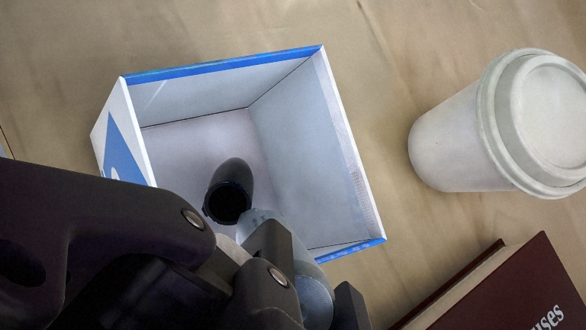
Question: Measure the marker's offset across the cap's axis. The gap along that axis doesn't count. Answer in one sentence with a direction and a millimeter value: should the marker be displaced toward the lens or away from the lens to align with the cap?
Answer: It should be displaced 3.6 mm away from the lens.
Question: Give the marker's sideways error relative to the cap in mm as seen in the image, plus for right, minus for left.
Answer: +13.6 mm
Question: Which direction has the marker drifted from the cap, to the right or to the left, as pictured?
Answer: It has drifted to the right.
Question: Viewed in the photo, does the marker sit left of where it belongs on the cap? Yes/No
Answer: No
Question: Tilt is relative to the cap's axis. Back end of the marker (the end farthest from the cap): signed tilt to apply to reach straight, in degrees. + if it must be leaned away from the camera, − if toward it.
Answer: 15°
